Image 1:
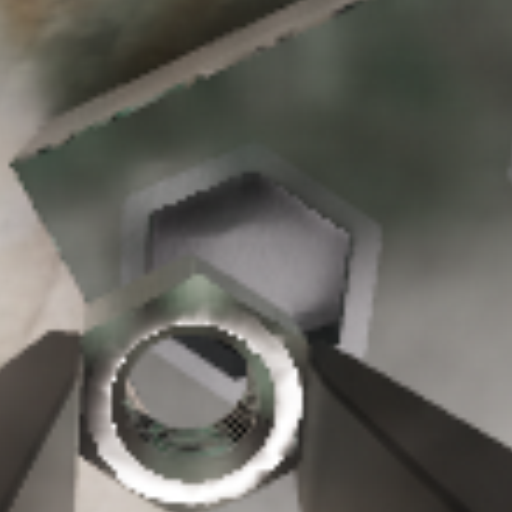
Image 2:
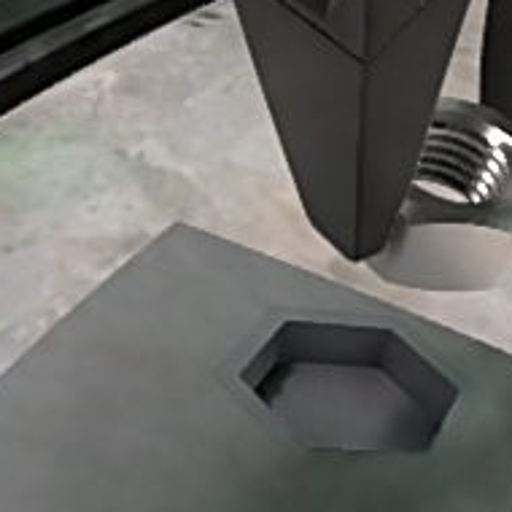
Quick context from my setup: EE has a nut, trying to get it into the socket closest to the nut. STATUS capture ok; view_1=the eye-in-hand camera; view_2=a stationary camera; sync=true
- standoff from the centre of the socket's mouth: 23.5 mm
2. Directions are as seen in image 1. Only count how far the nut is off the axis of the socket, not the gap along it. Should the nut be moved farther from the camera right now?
No
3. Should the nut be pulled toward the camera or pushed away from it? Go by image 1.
pulled
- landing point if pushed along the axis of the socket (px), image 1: x=203, y=280
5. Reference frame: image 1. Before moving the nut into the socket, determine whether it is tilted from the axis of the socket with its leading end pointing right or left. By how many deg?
8.8° left
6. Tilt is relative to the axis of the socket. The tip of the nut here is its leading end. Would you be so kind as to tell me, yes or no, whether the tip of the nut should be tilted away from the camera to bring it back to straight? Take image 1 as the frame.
No
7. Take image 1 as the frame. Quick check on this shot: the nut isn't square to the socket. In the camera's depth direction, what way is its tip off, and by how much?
Away from the camera, 12.3°
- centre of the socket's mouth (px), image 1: x=243, y=279
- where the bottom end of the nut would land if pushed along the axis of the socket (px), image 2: x=378, y=368
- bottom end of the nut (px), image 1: x=184, y=364
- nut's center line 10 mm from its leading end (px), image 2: x=451, y=169
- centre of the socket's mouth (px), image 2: x=352, y=382
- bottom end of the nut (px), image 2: x=426, y=225
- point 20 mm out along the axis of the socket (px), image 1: x=234, y=349
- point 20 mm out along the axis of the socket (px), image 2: x=390, y=258
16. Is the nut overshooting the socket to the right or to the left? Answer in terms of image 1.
left
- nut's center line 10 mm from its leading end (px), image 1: x=191, y=395
